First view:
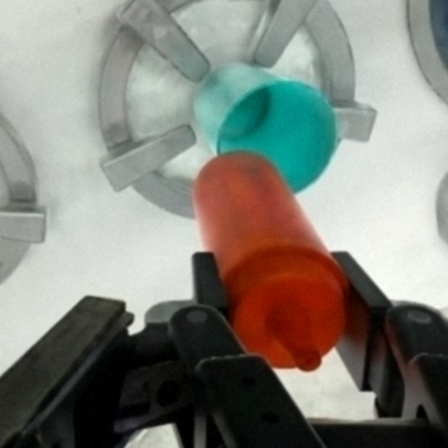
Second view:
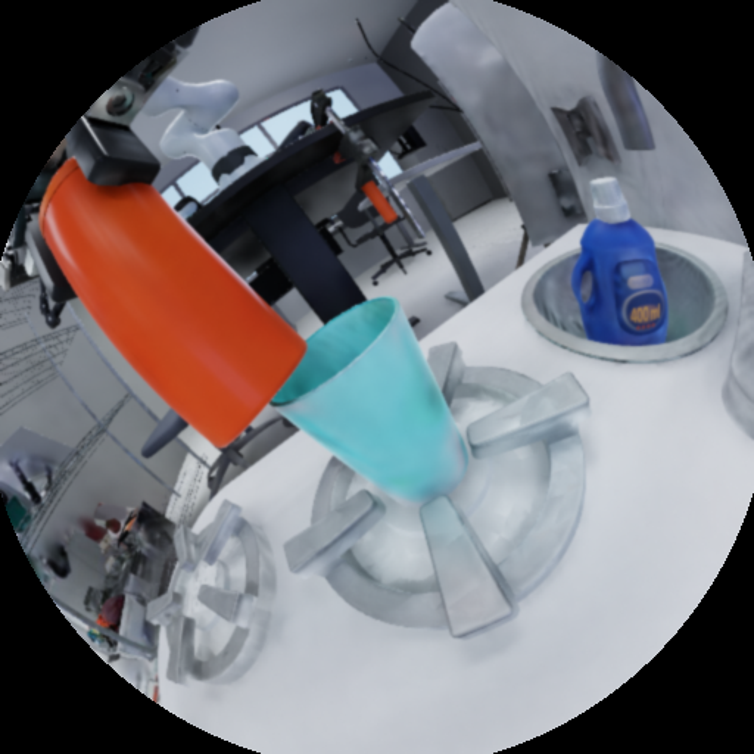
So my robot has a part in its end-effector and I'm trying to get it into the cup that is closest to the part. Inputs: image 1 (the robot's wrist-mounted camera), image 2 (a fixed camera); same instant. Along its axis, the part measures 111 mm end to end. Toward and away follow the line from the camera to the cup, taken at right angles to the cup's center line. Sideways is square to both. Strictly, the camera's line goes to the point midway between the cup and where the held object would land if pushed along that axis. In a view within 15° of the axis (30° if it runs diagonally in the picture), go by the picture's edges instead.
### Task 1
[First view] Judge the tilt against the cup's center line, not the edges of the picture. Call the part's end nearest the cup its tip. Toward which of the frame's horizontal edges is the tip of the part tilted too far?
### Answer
Toward the bottom edge
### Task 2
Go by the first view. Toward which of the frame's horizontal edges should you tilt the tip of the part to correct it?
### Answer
Toward the top edge
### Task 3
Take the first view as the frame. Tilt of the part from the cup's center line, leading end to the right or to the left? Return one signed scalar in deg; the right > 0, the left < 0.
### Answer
8
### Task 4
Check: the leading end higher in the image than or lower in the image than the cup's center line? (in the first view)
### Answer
Lower
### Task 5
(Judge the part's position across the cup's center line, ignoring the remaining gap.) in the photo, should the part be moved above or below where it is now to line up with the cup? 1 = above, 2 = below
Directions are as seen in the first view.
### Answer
1
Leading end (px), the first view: (237, 192)
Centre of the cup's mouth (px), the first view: (277, 143)
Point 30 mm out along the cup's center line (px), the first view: (306, 169)
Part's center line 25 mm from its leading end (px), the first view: (247, 215)
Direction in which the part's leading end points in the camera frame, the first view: [0.02, -0.33, 0.94]
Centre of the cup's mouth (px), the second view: (327, 344)
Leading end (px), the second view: (262, 395)
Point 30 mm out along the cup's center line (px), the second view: (264, 263)
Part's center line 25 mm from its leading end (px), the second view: (194, 329)
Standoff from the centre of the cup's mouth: 4.0 mm
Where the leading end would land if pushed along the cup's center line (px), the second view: (272, 406)
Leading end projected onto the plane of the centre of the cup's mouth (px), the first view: (235, 189)
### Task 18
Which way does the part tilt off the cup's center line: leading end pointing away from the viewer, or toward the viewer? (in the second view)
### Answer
Toward
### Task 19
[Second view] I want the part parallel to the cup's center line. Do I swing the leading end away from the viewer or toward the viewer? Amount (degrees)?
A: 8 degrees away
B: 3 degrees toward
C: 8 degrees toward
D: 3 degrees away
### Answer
A
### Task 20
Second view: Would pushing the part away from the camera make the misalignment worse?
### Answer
No
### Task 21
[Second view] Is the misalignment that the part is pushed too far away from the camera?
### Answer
No
